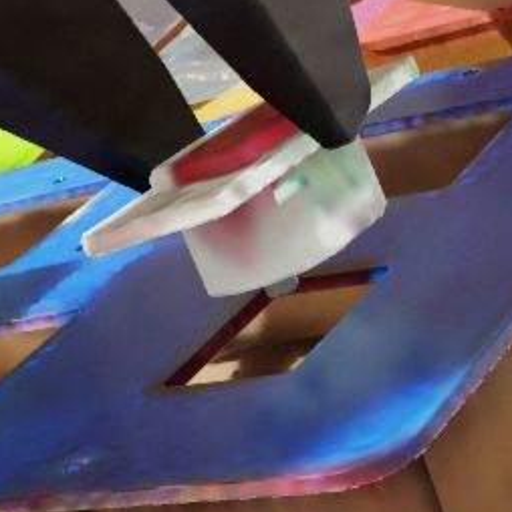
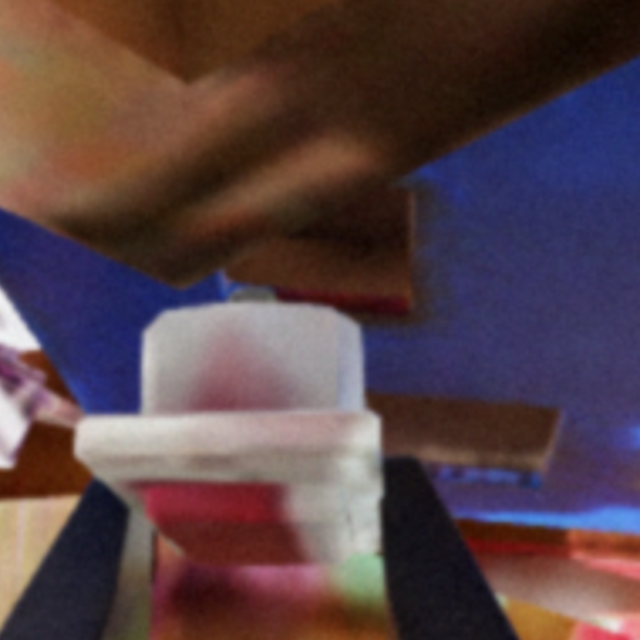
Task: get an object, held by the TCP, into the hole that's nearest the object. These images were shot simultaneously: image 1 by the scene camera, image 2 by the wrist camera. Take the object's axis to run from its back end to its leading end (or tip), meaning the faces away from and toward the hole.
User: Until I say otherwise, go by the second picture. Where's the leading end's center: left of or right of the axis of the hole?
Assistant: left
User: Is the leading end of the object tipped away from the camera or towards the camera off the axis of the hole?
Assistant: towards
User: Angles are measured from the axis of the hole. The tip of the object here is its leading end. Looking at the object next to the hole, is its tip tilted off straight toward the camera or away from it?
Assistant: Its tip is tilted off toward the camera.
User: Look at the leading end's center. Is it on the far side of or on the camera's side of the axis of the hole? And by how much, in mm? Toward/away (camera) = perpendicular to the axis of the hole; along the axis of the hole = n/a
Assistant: 4 mm to the far side
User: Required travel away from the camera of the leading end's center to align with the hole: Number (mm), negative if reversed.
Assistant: -4
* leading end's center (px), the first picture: (309, 272)
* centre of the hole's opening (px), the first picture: (279, 326)
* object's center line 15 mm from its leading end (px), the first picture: (264, 169)
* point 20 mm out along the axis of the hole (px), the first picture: (230, 189)
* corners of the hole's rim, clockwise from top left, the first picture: (160, 388), (270, 284), (394, 266), (290, 372)
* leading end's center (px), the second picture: (258, 314)
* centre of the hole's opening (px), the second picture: (309, 250)
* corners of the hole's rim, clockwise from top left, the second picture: (186, 172), (413, 186), (410, 314), (227, 300)
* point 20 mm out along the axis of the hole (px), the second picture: (289, 455)
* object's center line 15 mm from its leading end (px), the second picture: (259, 469)
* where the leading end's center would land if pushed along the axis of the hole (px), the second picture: (264, 261)
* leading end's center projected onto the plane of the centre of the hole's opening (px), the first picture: (322, 309)
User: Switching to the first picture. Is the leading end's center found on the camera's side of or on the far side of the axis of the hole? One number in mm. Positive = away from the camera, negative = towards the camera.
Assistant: 1
